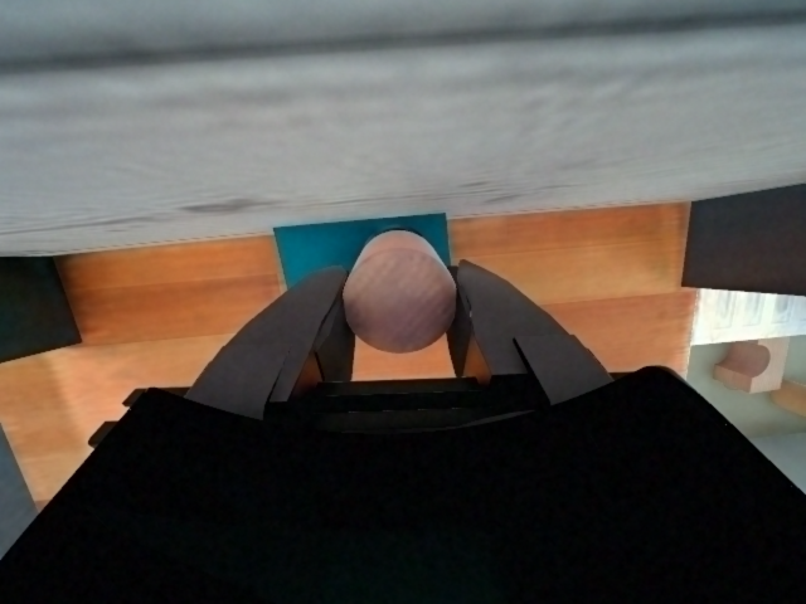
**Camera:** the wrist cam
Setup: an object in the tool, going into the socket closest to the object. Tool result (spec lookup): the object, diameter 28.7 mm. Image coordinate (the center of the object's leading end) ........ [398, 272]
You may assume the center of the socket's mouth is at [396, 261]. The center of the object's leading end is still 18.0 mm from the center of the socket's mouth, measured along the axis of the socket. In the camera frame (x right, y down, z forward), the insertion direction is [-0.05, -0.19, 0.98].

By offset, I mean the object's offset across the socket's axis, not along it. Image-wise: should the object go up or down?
Up

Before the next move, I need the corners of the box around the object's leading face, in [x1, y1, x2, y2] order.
[357, 229, 439, 309]

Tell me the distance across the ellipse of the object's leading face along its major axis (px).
82 px

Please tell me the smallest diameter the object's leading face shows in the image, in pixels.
79 px

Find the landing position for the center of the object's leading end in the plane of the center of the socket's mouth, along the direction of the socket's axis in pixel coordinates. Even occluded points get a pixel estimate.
[397, 268]

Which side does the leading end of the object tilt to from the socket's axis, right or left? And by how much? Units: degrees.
right, 1°

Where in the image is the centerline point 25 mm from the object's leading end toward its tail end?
[400, 299]

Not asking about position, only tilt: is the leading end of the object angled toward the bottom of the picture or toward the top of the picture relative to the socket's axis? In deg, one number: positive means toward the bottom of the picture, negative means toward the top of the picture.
-12

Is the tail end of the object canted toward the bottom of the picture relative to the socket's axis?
yes

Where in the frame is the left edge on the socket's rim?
[360, 261]
